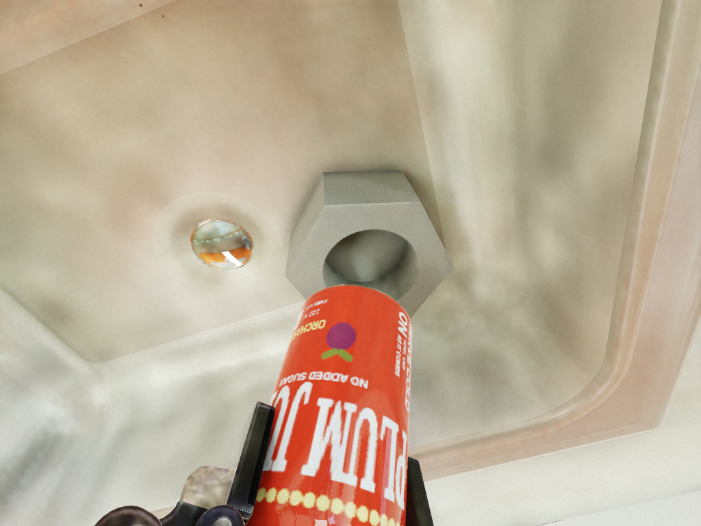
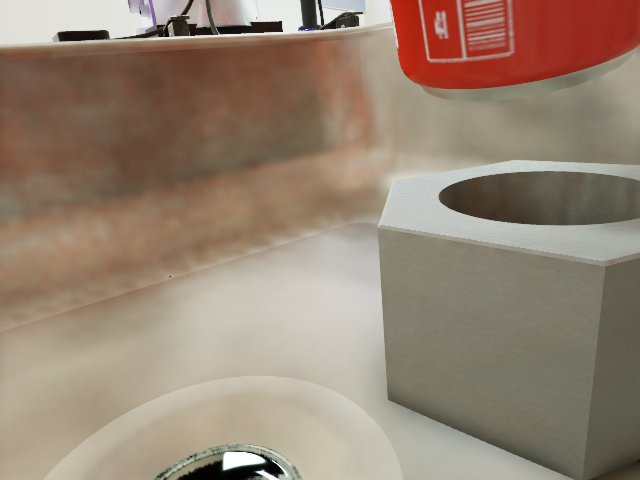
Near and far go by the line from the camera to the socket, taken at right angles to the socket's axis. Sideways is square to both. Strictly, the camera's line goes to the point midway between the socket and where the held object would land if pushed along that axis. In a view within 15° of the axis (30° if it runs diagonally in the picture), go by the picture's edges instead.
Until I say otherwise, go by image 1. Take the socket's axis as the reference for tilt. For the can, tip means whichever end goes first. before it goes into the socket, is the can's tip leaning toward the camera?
yes

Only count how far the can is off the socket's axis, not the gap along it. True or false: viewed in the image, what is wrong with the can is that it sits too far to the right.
False

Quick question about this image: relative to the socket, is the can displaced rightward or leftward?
It's displaced leftward.

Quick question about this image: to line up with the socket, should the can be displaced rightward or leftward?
It should be displaced rightward.

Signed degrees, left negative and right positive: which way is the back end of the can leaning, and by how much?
-14.9°

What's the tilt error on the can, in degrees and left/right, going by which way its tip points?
14.9° right

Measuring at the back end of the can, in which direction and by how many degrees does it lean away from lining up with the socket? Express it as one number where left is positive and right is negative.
+14.9°
